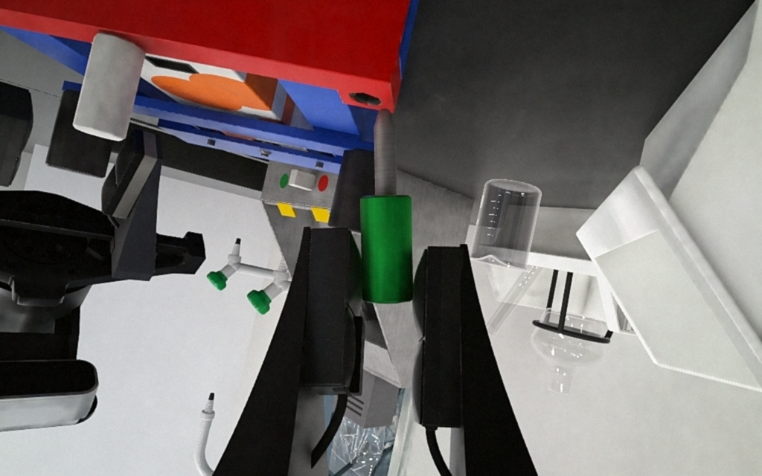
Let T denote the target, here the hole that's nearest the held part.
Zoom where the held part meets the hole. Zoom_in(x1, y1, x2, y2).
zoom_in(330, 80, 470, 220)
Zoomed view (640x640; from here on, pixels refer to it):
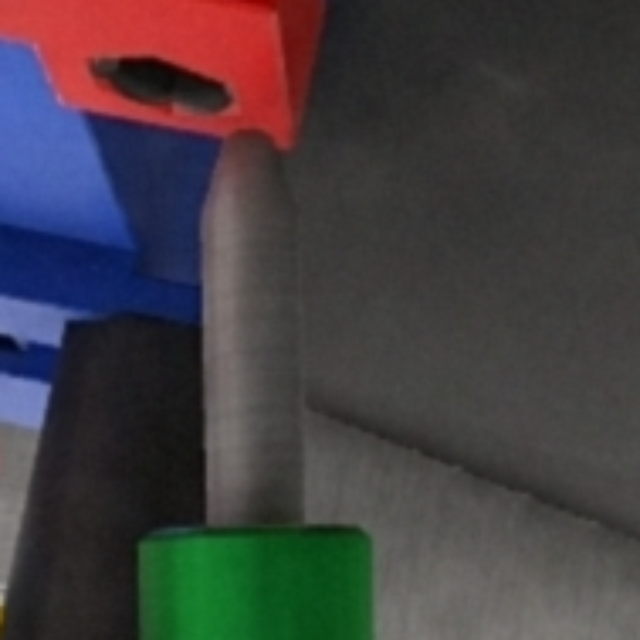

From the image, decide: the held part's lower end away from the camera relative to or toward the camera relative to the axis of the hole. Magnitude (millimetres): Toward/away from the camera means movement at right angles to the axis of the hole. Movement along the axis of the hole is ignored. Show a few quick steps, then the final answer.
Leading end at [249, 133], hole at [162, 87]
Gap along the axis ≈ 2.6 mm
Pushed straight in, it lands at [258, 91]
Its miss has a component of 18.4 px toward the camera
Scale that way ≈ 5.13 px/mm
Offset = 18.4 / 5.13 = 3.6 mm
So: 3.6 mm toward

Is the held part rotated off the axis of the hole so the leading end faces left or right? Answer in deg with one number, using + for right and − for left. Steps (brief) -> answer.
Leading end at [249, 133]
20 mm back along its center line: [255, 465]
If it were straight, that would be at [178, 455]
The difference has a component of 78.2 px right
At about 16.47 px/mm, that's 78.2 / 16.47 = 4.7 mm
Its rear end leans asin(4.7 / 20) = 14° that way, so its leading end points left
So: -14

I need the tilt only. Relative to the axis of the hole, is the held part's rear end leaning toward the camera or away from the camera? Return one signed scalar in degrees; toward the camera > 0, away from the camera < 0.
-2
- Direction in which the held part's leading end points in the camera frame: [-0.02, -1.00, -0.03]
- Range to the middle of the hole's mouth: 14.0 cm
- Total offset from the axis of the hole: 6.8 mm
